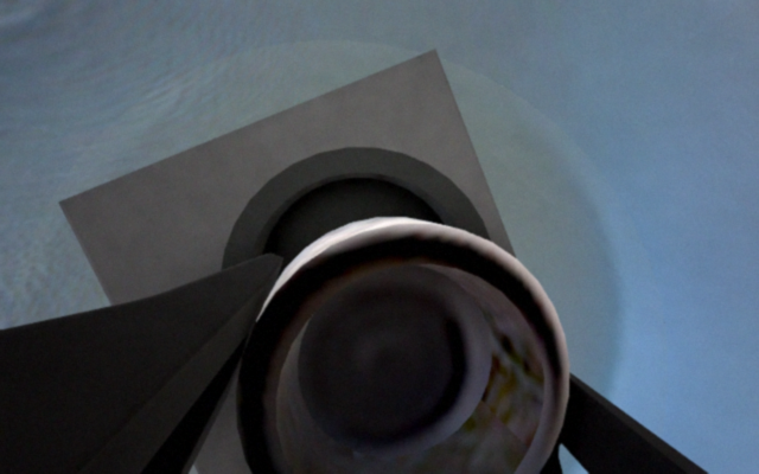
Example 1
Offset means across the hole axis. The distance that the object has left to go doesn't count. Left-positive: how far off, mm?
-3 mm
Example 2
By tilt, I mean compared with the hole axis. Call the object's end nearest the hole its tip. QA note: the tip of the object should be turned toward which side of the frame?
Right
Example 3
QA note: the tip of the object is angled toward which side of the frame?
Left
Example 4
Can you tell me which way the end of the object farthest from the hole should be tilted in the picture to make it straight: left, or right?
Left
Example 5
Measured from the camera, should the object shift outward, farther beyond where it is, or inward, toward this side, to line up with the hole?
Inward
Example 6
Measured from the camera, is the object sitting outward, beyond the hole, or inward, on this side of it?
Outward
